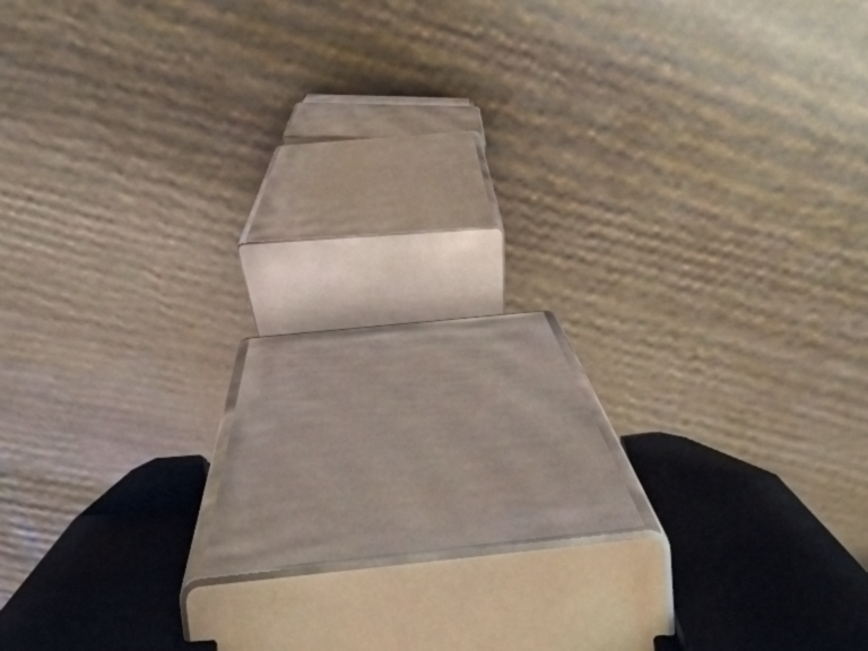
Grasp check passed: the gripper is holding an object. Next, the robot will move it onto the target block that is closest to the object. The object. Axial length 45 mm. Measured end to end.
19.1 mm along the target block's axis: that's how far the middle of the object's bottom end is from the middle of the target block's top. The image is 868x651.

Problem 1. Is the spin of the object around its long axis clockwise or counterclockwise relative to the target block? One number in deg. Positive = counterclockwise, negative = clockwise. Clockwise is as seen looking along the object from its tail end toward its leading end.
+2
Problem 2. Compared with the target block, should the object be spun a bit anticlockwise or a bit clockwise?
clockwise
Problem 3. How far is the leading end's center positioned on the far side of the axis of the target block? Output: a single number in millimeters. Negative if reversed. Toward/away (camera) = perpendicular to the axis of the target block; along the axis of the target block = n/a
0
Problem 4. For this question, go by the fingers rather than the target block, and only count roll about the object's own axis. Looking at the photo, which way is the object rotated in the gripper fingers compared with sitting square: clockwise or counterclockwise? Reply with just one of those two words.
counterclockwise
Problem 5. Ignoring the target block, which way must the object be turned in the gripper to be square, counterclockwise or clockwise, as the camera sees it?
It must be turned clockwise in the gripper.
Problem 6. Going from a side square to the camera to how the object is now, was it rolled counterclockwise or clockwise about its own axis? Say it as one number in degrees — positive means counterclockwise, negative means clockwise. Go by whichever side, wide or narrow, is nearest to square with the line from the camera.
+6
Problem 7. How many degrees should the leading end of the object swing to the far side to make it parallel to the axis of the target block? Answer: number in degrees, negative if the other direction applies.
-8
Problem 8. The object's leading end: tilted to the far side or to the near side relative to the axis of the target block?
Far side
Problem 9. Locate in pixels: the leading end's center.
(415, 449)
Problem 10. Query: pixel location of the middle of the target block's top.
(382, 340)
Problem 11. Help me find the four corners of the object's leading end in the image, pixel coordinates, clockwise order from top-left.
(238, 336), (557, 299), (568, 546), (296, 576)
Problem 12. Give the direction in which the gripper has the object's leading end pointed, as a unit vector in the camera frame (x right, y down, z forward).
[-0.04, -0.44, 0.90]
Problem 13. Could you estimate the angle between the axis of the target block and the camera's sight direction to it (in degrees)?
35°
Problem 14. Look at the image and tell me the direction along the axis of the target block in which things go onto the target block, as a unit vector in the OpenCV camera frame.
[0.00, -0.56, 0.83]
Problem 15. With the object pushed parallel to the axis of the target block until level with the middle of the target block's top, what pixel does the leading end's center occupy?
(417, 342)
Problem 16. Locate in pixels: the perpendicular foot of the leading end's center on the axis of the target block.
(373, 446)
